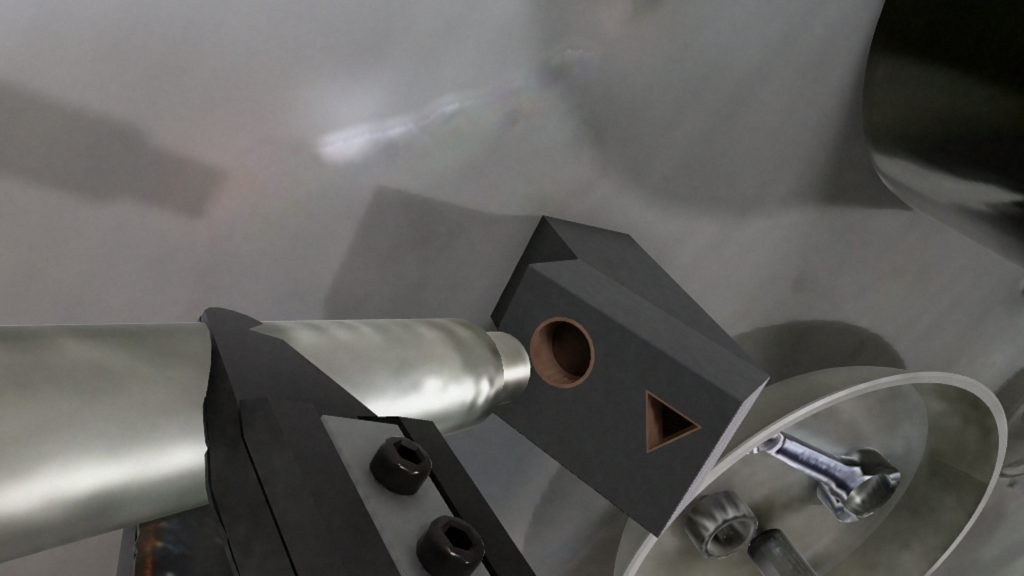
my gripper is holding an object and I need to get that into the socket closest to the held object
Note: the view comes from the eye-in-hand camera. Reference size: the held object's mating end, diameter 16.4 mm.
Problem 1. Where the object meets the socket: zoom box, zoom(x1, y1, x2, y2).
zoom(210, 136, 650, 576)
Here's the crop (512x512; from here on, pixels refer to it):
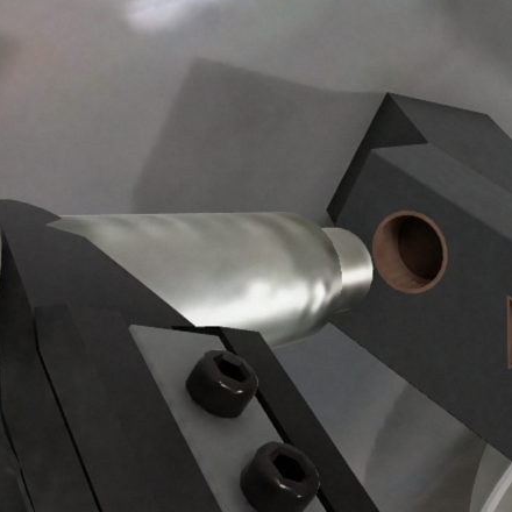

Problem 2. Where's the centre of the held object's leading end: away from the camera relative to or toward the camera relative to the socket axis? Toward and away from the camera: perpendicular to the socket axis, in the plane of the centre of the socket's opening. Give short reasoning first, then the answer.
Leading end at (334, 269), socket at (408, 252)
Gap along the axis ≈ 35.4 mm
Pushed straight in, it lands at (412, 243)
Its miss has a component of 6.5 px toward the camera
Scale that way ≈ 3.82 px/mm
Offset = 6.5 / 3.82 = 1.7 mm
Answer: Toward

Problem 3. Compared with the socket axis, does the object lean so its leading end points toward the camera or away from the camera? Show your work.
Leading end at (334, 269)
30 mm back along its center line: (249, 282)
If it were straight, that would be at (241, 300)
The difference has a component of 12.4 px toward the camera
At about 4.79 px/mm, that's 12.4 / 4.79 = 2.6 mm
Its tail end leans asin(2.6 / 30) = 5° that way, so its leading end points away from the camera
Answer: Away

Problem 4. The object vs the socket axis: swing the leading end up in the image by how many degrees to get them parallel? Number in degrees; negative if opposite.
+5
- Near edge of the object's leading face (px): (370, 257)
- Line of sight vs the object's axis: 28°
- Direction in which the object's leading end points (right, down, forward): [0.45, 0.03, 0.89]
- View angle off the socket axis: 28°
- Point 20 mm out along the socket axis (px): (367, 266)
